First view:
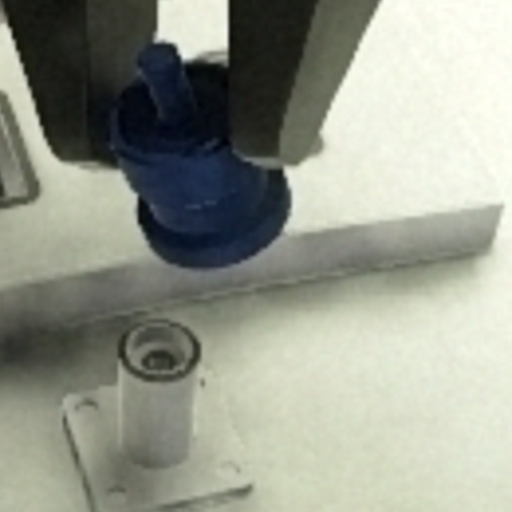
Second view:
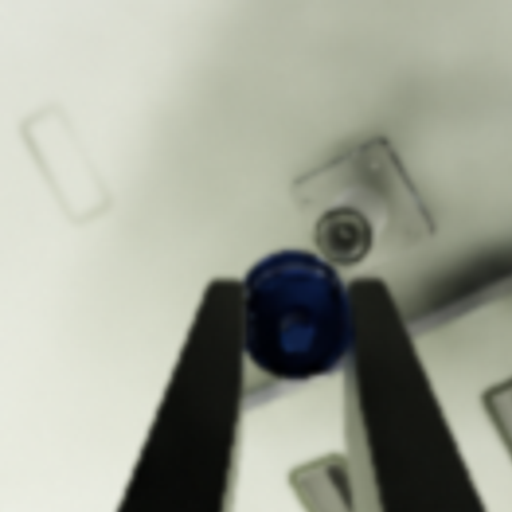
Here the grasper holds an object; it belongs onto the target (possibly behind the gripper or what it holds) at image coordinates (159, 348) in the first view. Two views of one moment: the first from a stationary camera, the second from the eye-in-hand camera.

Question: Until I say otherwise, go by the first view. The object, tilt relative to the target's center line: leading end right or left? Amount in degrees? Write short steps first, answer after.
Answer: Leading end at (217, 214)
20 mm back along its center line: (162, 67)
If it were straight, that would be at (231, 49)
The difference has a component of 68.1 px left
At about 12.02 px/mm, that's 68.1 / 12.02 = 5.7 mm
Its back end leans asin(5.7 / 20) = 17° that way, so its leading end points right
Answer: 17° right
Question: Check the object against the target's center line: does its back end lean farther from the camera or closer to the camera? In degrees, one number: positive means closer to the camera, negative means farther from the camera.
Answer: 6
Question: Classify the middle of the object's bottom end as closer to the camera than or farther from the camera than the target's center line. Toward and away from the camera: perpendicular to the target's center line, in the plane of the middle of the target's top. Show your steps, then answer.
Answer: The first view: leading end at (217, 214), target at (159, 348)
The second view: leading end at (291, 303), target at (343, 237)
Let g be the gap along the axis, d the offset away from the first view's camera, and s the offset to the right in the first view
s ≈ 4.8 mm
In the first view it looks 13.1 mm out along the axis: 0.65 g + 0.76 d - 0.02 s = 13.1
In the second view it looks -0.4 mm across the axis (right is positive): 0.69 d - 0.72 s = -0.4
Solving: g = 15.1 mm, d = 4.4 mm
Answer: Farther
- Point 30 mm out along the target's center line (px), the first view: (168, 123)
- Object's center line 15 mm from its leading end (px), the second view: (296, 326)
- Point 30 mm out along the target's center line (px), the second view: (295, 304)
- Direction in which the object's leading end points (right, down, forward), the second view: [-0.02, -0.01, 1.00]
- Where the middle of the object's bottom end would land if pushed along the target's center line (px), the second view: (315, 270)
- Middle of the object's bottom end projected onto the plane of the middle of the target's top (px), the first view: (209, 318)
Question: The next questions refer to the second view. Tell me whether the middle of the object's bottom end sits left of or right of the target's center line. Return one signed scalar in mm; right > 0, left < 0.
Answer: -3.9
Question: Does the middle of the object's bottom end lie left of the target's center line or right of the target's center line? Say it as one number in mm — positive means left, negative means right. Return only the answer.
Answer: 3.9
